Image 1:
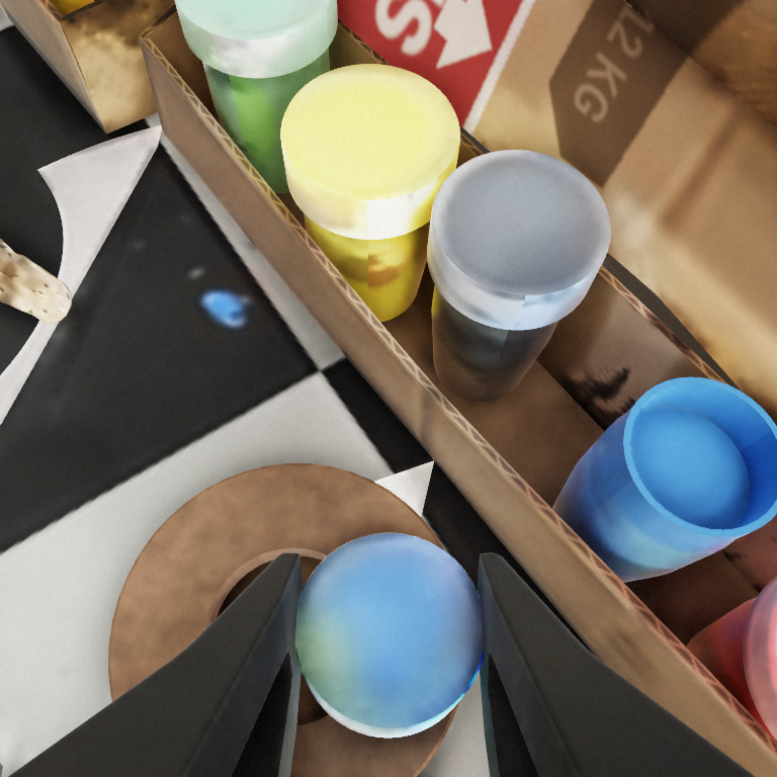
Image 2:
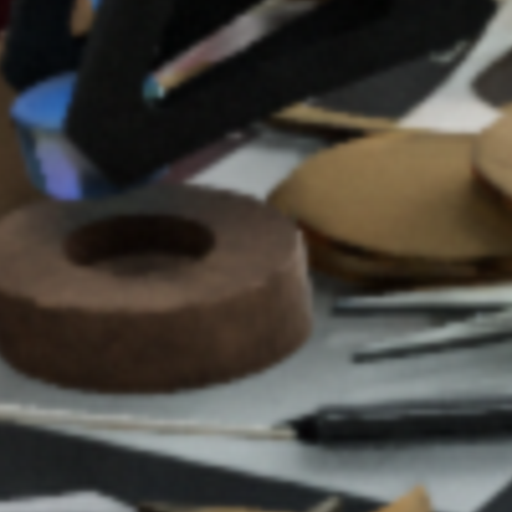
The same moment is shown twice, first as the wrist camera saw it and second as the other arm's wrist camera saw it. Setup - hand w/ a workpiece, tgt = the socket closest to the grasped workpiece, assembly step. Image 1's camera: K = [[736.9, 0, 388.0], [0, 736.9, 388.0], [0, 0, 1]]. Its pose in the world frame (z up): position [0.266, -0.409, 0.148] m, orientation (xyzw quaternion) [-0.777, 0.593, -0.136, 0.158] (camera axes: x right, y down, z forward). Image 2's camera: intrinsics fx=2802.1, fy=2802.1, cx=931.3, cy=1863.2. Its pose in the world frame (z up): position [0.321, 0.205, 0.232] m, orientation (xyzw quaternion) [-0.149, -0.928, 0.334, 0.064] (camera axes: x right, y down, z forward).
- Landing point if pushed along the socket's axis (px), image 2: [113, 212]
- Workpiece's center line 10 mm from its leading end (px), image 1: [389, 626]
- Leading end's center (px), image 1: [388, 640]
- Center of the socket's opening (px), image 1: [289, 633]
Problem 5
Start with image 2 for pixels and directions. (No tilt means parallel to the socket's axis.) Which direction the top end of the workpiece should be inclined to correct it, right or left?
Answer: It should be inclined to the right.
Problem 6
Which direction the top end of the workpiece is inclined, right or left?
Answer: It is inclined to the left.
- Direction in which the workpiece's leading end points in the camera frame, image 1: [-0.03, 0.50, 0.87]
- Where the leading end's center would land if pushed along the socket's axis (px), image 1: [387, 644]
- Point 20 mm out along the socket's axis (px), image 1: [276, 619]
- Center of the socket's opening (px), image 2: [138, 243]
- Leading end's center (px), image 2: [104, 166]
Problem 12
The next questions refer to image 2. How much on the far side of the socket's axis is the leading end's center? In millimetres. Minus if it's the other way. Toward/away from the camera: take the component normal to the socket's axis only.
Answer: 16
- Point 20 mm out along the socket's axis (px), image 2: [117, 127]
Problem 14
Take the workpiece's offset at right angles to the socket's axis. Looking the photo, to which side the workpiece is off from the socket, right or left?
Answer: Left
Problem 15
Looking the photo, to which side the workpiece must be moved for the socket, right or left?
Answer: Right
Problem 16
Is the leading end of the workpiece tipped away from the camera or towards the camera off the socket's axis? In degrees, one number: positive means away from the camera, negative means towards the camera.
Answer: 1.7
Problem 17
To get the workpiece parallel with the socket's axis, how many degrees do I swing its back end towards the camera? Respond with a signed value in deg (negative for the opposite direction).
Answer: -1.7
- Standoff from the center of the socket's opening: 8 mm
